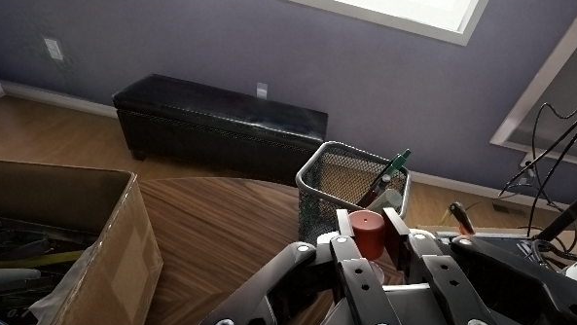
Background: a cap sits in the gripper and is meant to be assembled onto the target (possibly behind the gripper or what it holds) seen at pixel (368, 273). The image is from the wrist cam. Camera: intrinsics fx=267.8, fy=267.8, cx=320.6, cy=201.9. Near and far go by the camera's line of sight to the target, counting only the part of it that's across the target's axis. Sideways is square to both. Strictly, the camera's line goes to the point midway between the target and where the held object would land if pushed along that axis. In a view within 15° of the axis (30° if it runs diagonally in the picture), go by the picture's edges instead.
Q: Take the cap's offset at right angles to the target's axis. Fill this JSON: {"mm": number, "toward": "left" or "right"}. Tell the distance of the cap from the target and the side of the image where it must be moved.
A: {"mm": 10.5, "toward": "right"}

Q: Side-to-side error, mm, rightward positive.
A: -10.5 mm

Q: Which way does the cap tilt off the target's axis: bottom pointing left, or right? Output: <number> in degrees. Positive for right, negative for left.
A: 17

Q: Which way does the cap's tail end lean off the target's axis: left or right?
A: left

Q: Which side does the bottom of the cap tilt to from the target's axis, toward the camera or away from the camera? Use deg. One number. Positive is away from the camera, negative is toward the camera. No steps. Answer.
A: -5
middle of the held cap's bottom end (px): [363, 248]
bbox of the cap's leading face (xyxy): [343, 236, 383, 261]
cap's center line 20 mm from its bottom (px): [365, 222]
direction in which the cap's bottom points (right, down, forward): [0.01, 0.88, 0.47]
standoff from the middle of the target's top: 18.7 mm
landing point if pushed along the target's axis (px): [355, 264]
